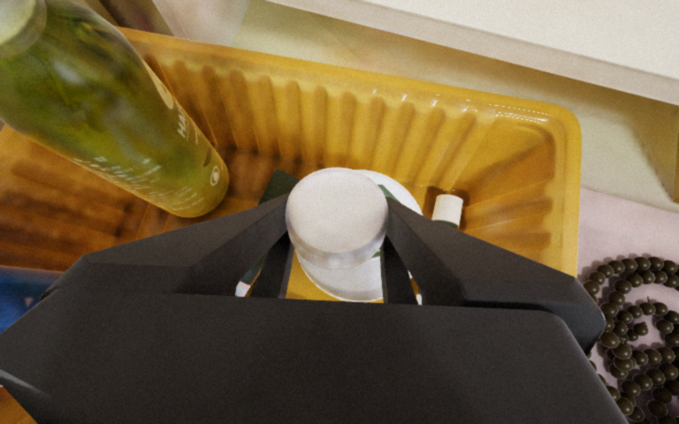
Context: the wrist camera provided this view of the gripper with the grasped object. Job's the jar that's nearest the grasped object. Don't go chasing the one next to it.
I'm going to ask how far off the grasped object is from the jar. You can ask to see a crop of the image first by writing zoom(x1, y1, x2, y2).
zoom(260, 110, 500, 350)
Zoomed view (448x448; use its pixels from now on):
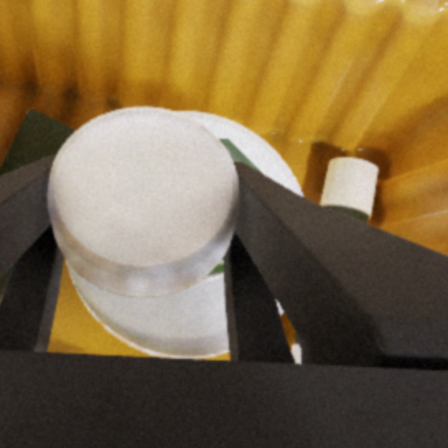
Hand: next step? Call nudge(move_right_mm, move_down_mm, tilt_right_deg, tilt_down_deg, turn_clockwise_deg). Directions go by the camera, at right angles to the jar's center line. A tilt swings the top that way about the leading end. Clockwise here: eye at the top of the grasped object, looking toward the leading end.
nudge(11.6, -6.4, 0, 16, 0)
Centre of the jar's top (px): (202, 197)
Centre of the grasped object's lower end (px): (143, 210)
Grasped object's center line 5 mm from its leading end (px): (143, 196)
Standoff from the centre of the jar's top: 15.3 mm
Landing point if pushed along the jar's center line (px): (143, 228)
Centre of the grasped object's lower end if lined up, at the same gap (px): (209, 175)
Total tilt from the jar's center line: 16 degrees
